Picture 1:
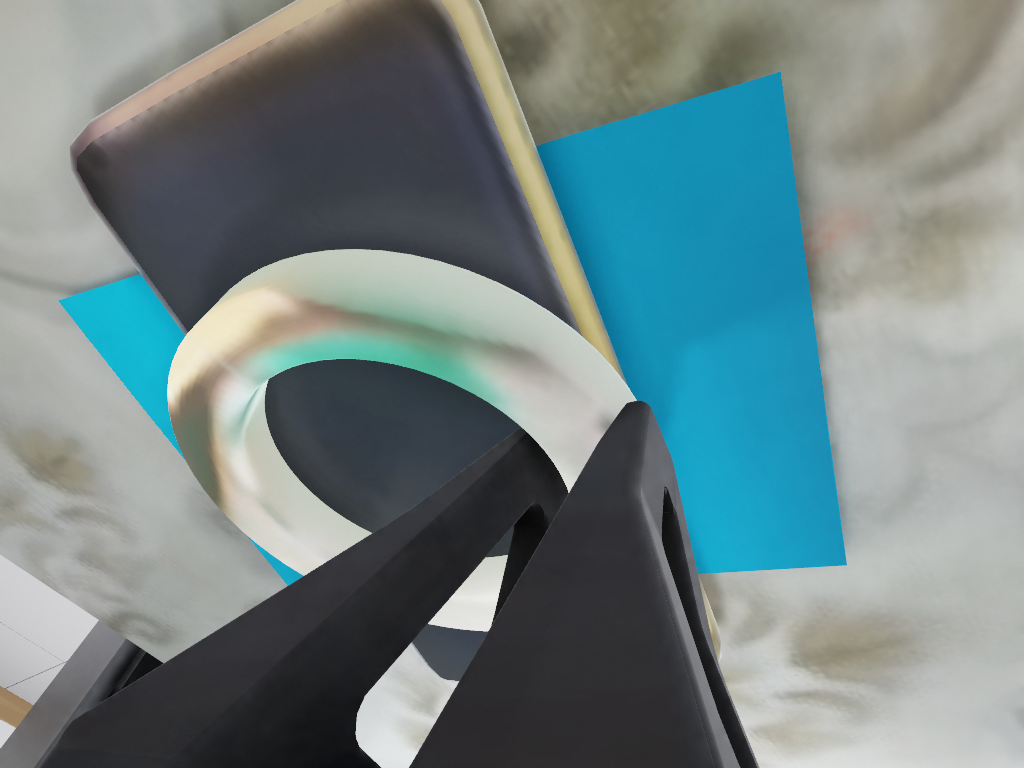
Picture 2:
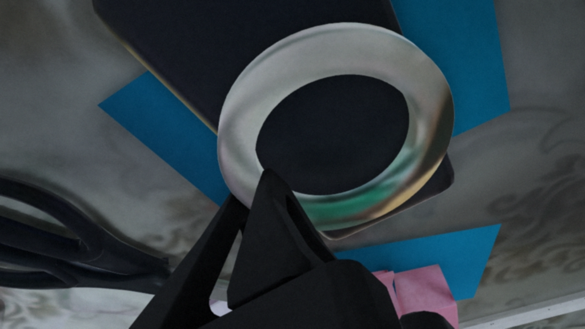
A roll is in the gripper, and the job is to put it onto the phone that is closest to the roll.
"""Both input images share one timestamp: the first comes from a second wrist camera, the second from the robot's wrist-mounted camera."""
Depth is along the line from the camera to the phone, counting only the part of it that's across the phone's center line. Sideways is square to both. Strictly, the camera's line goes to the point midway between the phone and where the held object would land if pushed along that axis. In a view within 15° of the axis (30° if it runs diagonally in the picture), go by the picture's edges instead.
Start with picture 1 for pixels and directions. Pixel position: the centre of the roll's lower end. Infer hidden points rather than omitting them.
(418, 458)
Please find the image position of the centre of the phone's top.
(439, 461)
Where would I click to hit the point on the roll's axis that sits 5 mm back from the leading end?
(410, 477)
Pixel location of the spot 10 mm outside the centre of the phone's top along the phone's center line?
(424, 496)
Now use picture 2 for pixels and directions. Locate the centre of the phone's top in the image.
(323, 118)
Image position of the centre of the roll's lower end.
(332, 138)
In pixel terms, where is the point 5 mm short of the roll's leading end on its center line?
(335, 145)
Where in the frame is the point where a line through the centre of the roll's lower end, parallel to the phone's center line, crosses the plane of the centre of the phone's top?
(330, 129)
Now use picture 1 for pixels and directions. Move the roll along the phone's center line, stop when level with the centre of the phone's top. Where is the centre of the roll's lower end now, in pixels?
(427, 437)
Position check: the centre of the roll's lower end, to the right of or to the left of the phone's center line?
left
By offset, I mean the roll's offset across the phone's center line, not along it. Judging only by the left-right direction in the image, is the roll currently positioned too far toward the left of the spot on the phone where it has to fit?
Yes
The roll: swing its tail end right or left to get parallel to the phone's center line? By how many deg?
right, 1°
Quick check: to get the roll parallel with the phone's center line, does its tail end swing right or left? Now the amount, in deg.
right, 1°
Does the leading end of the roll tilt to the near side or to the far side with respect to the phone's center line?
near side
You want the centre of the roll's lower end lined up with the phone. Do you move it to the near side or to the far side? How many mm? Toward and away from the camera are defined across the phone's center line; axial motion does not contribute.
far side, 5.3 mm
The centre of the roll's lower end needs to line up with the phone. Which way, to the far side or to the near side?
far side
